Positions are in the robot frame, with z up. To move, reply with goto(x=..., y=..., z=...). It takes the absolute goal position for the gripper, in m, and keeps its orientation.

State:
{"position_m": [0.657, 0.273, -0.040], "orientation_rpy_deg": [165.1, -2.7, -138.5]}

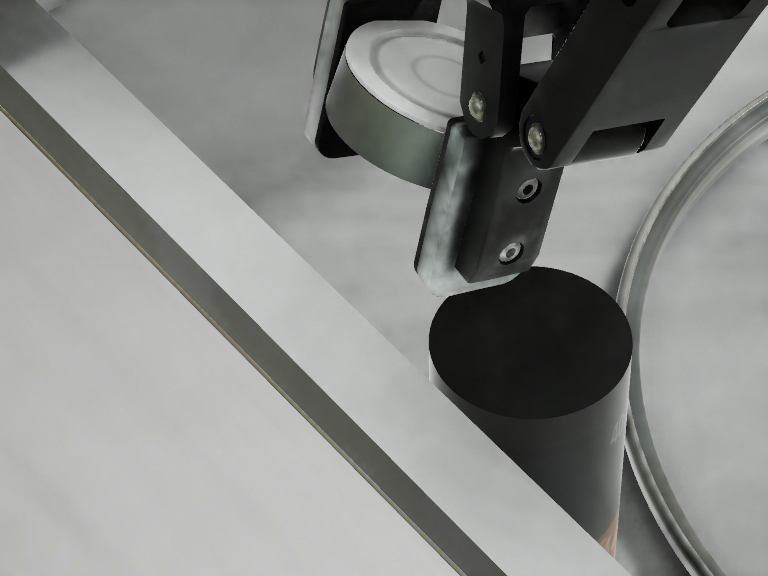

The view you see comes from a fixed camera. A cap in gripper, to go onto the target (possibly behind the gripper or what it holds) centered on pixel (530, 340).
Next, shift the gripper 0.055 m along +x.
goto(x=0.712, y=0.273, z=-0.040)
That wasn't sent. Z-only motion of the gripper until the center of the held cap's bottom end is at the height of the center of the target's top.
goto(x=0.657, y=0.273, z=-0.080)
